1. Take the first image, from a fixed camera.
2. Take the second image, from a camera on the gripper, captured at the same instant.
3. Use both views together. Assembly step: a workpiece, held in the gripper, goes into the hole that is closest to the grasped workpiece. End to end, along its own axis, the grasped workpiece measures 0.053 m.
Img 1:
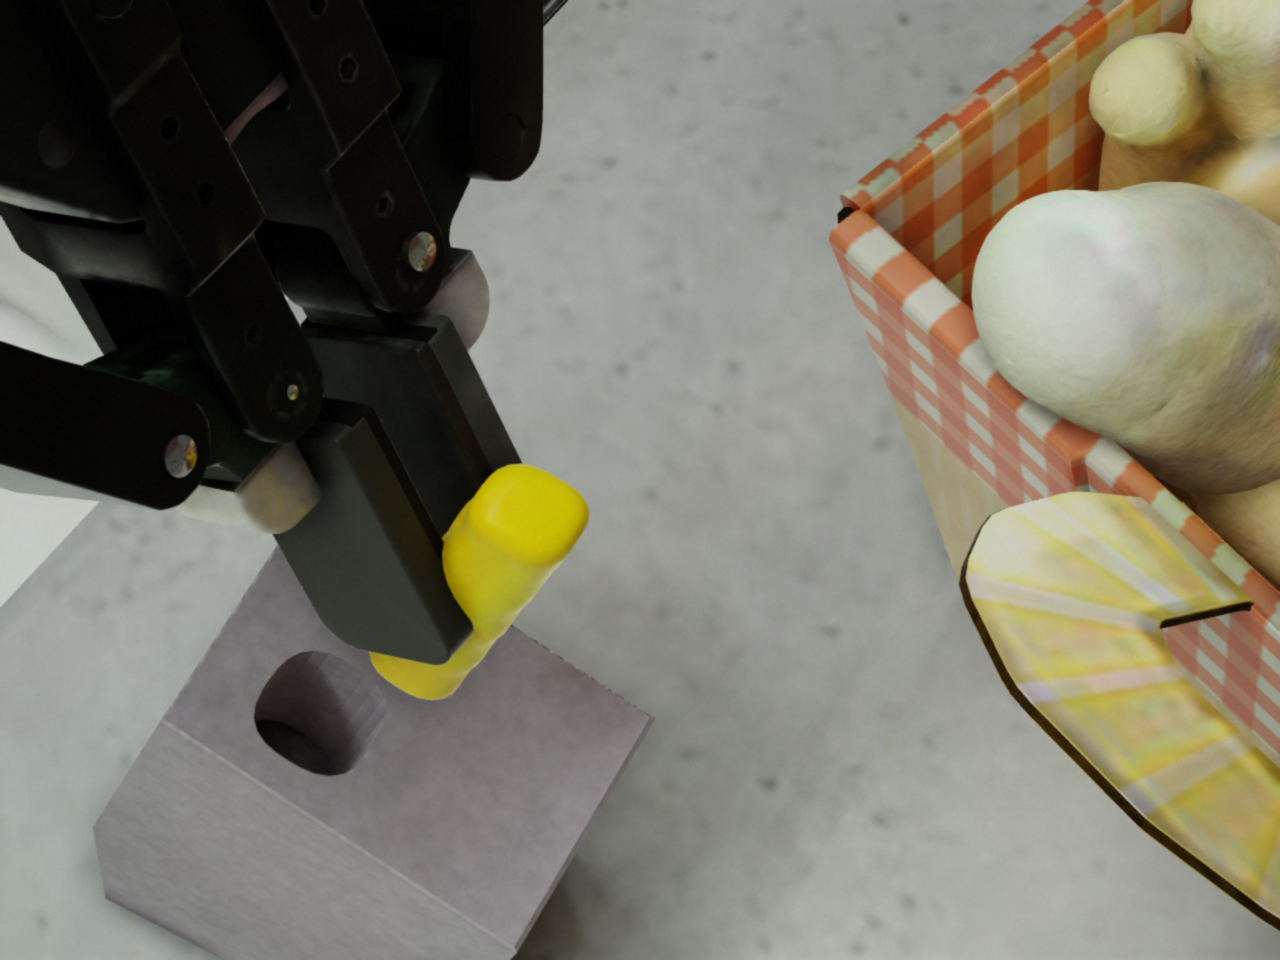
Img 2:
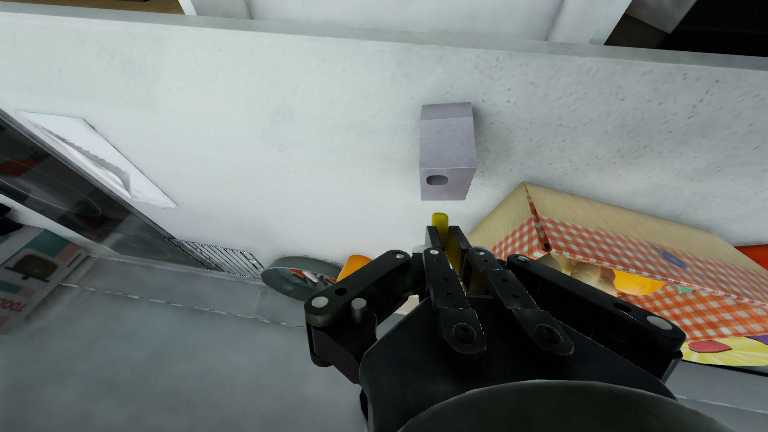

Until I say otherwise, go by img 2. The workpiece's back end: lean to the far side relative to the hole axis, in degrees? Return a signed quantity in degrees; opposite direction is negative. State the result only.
0
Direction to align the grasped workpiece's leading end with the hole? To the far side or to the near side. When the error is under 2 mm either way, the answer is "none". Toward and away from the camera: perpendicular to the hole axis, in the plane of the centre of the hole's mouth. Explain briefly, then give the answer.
Img 2: leading end at (440, 214), hole at (436, 180)
Img 1: leading end at (418, 656), hole at (321, 713)
Let g be the gap along the axis, d the offset away from img 2's camera, and s the offset to the right in img 2
s ≈ 1.9 mm
In img 2 it looks 25.4 mm out along the axis: 0.87 g + 0.49 d = 25.4
In img 1 it looks 5.6 mm across the axis (right is positive): 0.99 d - 0.11 s = 5.6
Solving: g = 25.9 mm, d = 5.9 mm
Answer: Near side
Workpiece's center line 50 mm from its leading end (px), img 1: (529, 514)
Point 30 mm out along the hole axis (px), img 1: (380, 633)
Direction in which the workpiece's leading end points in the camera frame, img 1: [-0.30, 0.37, 0.88]
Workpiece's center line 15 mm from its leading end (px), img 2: (439, 233)
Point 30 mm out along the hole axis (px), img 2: (437, 216)
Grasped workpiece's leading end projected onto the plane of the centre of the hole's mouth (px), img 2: (439, 184)
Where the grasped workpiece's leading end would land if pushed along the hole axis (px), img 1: (366, 724)
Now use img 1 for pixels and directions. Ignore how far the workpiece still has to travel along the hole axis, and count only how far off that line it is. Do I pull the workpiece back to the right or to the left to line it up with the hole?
left
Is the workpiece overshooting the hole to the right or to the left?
right
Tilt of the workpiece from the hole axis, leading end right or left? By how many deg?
0°
